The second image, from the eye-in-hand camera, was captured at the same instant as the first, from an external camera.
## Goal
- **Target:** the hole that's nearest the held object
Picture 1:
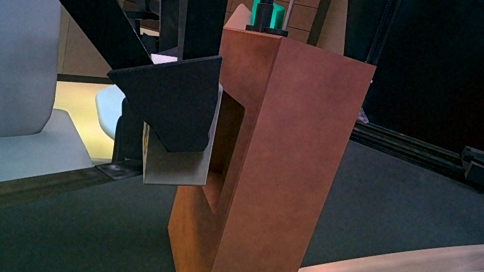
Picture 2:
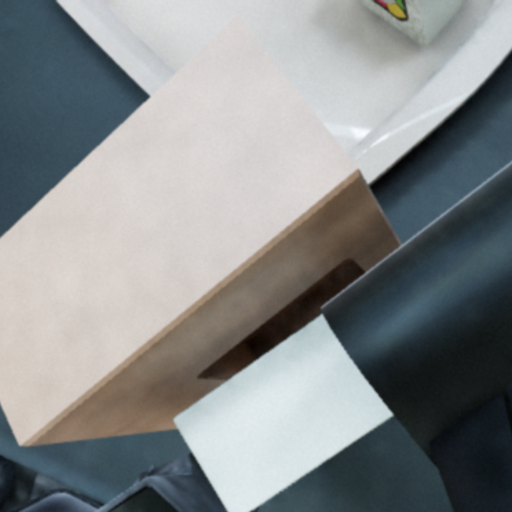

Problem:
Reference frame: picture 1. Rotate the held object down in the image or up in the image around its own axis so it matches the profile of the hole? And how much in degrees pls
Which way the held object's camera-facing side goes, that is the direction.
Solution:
6° up
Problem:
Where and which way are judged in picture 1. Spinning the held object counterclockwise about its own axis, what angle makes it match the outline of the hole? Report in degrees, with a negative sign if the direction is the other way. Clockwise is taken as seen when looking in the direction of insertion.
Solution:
6
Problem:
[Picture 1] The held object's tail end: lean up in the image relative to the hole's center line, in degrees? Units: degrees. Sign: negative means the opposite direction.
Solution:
-6
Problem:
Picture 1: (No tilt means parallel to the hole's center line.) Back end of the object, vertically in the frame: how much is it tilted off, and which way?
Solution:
6°, down
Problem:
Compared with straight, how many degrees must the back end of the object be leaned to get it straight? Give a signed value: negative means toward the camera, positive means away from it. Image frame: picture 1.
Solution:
-3°
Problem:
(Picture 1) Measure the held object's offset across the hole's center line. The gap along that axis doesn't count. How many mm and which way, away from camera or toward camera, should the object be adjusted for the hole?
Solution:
5 mm toward the camera.
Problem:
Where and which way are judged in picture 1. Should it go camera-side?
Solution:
Yes.
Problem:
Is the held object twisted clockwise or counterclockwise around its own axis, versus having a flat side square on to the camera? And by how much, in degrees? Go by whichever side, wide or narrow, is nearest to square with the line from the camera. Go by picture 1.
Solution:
22° clockwise
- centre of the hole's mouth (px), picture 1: [215, 143]
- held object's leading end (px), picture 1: [205, 119]
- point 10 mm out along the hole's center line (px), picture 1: [189, 139]
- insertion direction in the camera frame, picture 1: [0.91, 0.17, 0.38]
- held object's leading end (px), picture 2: [277, 362]
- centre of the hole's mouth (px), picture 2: [303, 331]
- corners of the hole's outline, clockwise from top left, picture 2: [193, 378], [349, 256], [388, 294], [271, 382]
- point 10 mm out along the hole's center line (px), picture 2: [327, 367]
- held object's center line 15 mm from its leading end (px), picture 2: [316, 422]
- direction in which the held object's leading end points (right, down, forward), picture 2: [-0.55, -0.82, 0.16]
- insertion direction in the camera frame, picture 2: [-0.54, -0.79, 0.27]
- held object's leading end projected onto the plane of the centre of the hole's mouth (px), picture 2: [267, 346]
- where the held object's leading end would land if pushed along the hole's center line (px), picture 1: [215, 121]
